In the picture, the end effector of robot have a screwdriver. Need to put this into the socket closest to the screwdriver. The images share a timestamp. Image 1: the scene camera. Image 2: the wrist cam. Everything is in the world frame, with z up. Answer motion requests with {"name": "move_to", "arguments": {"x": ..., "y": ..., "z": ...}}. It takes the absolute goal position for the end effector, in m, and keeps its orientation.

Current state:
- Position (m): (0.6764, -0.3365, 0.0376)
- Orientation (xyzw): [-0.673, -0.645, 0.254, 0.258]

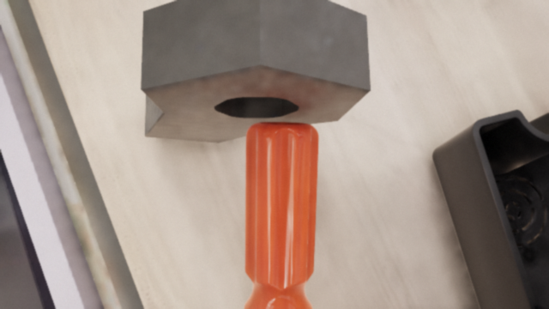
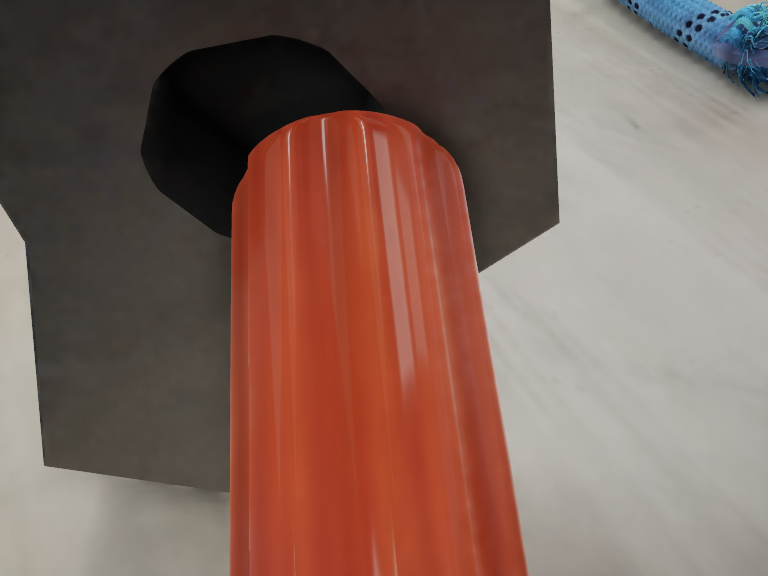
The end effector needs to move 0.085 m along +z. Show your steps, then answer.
Now at (0.6764, -0.3365, 0.0376)
Move by (0.0000, 0.0000, 0.0850)
x: 0.6764 + 0.0000 = 0.6764
y: -0.3365 + 0.0000 = -0.3365
z: 0.0376 + 0.0850 = 0.1226
Answer: {"name": "move_to", "arguments": {"x": 0.6764, "y": -0.3365, "z": 0.1226}}
